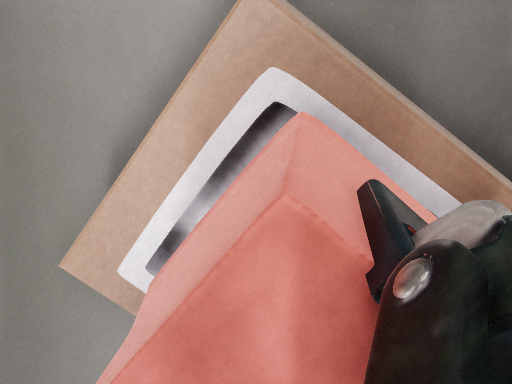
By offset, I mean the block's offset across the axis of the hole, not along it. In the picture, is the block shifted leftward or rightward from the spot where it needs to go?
It's shifted rightward.

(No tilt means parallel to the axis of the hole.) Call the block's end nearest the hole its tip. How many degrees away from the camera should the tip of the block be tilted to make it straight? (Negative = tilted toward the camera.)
-4.6°

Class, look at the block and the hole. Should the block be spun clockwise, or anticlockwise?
anticlockwise
